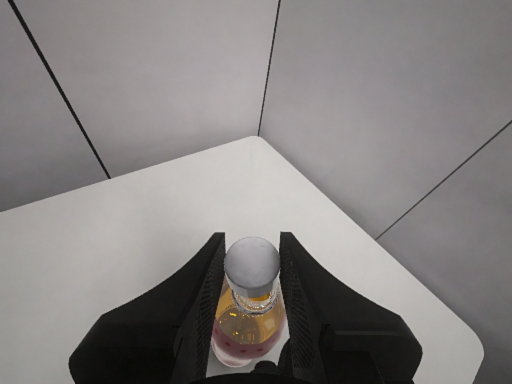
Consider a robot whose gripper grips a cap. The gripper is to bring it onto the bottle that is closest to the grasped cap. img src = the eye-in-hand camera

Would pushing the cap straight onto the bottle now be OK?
No. Swing the cap's top 9° right and 3° closer to the camera, pivoting on its bottom. Move the cap 4.6 mm right and 1.6 mm closer to the camera. Then push it straight on.

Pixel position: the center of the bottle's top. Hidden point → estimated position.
(258, 279)

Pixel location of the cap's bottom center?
(252, 270)

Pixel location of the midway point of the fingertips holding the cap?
(252, 245)

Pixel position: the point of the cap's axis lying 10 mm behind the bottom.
(252, 261)

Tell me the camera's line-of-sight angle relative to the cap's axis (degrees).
26
